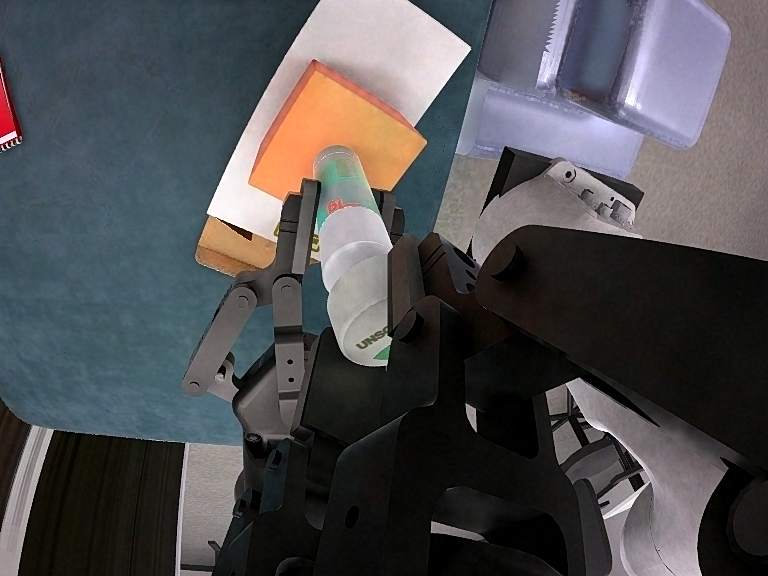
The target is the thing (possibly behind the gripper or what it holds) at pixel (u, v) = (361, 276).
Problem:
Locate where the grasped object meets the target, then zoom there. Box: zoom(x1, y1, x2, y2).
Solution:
zoom(290, 170, 470, 350)
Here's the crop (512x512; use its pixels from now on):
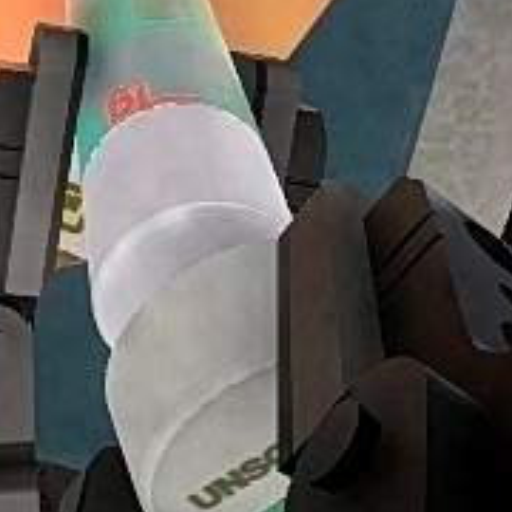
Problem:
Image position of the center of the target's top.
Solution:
(204, 302)
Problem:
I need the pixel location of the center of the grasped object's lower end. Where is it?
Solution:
(258, 359)
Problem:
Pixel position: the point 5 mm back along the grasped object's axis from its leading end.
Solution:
(274, 394)
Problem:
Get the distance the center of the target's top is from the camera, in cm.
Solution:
12.3 cm
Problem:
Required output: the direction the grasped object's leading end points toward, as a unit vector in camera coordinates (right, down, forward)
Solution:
[-0.31, -0.68, 0.67]
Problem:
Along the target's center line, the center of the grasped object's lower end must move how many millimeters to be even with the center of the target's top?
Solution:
12.5 mm
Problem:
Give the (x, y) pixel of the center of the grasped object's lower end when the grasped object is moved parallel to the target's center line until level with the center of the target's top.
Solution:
(239, 286)
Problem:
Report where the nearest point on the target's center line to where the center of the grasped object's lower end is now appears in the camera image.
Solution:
(220, 375)
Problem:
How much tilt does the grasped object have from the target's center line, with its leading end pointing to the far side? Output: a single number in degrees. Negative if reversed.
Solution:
-7
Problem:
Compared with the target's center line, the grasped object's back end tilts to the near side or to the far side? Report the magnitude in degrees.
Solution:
far side, 7°
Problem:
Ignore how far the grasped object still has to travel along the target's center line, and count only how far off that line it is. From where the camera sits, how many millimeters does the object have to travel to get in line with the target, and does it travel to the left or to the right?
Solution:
4.1 mm, to the left
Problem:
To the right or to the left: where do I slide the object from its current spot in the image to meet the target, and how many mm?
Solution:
To the left, 4.1 mm
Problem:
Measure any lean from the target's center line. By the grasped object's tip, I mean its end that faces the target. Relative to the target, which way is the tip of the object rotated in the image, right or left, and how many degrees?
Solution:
Left, 7 degrees
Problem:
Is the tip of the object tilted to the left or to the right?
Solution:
The tip is tilted to the left.
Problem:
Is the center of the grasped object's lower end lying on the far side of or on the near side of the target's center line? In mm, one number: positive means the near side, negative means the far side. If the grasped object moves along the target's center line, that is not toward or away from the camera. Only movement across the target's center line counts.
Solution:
0.9
